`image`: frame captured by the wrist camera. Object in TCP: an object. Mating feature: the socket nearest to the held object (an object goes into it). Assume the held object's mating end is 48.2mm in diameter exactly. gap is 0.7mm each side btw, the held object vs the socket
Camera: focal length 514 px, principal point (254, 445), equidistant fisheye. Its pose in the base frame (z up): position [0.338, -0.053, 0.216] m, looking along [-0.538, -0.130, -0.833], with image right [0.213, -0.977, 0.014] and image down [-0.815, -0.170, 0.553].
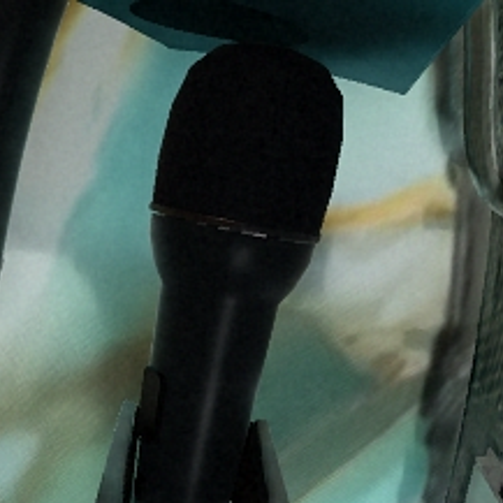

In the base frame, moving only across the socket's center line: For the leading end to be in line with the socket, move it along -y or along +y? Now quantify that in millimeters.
+y, 16.6 mm
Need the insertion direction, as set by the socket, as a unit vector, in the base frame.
[1.00, 0.00, 0.00]
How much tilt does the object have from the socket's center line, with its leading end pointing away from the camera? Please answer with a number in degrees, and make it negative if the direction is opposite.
5
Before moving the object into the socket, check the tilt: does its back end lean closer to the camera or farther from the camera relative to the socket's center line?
closer
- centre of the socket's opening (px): (219, 22)
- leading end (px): (274, 51)
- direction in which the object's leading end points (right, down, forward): [0.21, -0.86, -0.47]
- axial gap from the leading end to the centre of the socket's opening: 5.6 mm
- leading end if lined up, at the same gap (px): (214, 40)
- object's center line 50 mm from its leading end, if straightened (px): (236, 215)
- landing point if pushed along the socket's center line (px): (279, 34)
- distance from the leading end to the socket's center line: 16.6 mm
